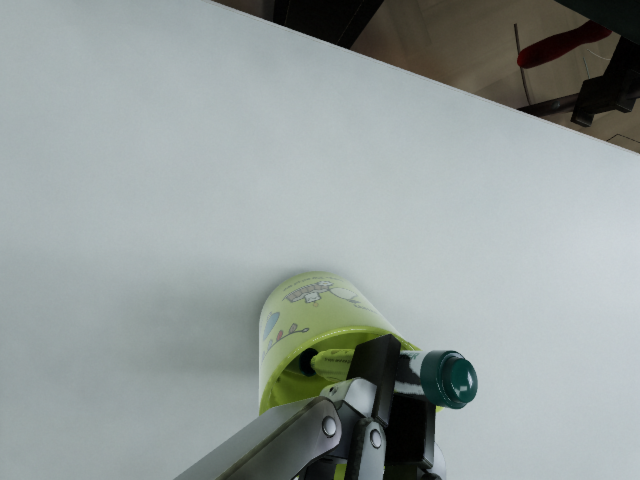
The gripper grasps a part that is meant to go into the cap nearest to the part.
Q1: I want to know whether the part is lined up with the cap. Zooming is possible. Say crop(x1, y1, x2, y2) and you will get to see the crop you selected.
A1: crop(280, 320, 380, 420)
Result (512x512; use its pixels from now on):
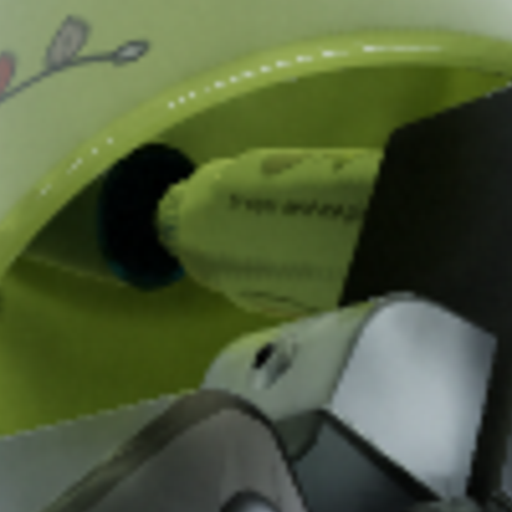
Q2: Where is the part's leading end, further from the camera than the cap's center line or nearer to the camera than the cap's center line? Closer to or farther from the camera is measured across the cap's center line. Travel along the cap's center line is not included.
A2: Nearer
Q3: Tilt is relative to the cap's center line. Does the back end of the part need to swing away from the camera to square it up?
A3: Yes
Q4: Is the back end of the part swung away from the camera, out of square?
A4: No
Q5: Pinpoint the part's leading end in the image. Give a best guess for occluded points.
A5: (159, 216)
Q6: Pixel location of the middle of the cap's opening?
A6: (154, 215)
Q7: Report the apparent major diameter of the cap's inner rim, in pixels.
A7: 127 px
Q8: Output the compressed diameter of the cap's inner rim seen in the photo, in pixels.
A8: 98 px
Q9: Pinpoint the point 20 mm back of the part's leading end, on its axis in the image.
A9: (243, 226)
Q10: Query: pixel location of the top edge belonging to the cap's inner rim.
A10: (160, 153)
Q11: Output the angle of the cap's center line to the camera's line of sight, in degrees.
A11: 34°
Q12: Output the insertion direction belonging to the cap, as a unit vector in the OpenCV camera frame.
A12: [-0.58, 0.24, 0.78]
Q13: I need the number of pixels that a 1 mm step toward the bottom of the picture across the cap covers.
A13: 8.3
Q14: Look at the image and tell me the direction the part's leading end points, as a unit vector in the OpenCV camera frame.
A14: [-0.50, 0.26, 0.82]
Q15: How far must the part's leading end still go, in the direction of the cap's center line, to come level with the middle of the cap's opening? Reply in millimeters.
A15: 5.6 mm
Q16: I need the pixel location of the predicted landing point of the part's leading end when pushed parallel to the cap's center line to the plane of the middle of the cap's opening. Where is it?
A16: (135, 214)
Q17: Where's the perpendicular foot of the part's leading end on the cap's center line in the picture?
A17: (178, 218)
